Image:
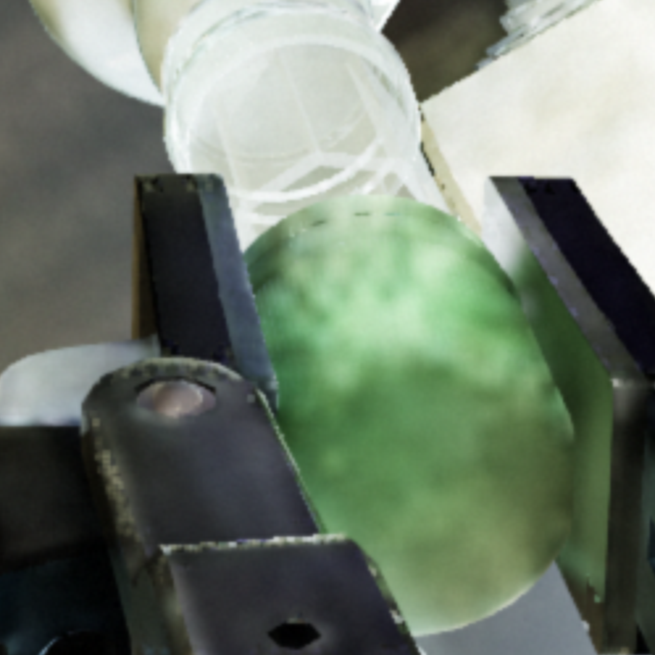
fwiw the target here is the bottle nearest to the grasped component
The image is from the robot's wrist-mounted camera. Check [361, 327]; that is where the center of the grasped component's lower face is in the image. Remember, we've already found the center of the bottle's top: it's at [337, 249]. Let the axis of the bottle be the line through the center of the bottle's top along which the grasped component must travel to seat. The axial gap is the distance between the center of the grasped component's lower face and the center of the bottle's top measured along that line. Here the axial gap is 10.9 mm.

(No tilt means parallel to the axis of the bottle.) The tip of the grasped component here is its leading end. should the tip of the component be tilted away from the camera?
no

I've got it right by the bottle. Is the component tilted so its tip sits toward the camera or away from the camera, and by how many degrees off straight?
Tip away from the camera, 6°

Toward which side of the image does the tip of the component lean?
Right

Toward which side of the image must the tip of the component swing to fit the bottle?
Left

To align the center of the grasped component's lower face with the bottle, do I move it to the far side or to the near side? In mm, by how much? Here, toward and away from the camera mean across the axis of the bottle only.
near side, 0.1 mm
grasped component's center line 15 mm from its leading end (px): [394, 435]
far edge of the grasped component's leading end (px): [405, 449]
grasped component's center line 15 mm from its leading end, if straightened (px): [406, 450]
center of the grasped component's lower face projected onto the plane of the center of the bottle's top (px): [334, 251]
